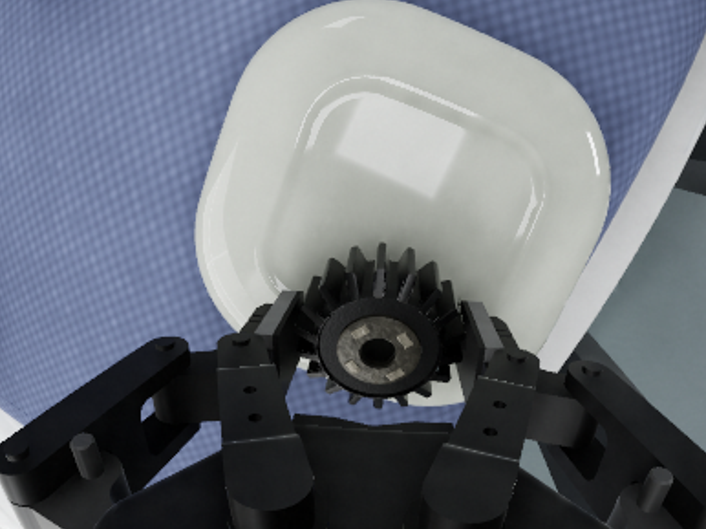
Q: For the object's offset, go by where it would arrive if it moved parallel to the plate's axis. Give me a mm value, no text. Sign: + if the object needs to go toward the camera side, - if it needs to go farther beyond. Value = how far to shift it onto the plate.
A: 28.3
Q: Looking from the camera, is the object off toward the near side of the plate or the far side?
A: Far side
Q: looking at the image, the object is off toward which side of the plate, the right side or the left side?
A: the left side
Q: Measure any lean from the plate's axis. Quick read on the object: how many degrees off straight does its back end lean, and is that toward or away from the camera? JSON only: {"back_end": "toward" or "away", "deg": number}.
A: {"back_end": "away", "deg": 10}
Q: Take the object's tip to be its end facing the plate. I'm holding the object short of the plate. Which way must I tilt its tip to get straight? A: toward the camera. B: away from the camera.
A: B
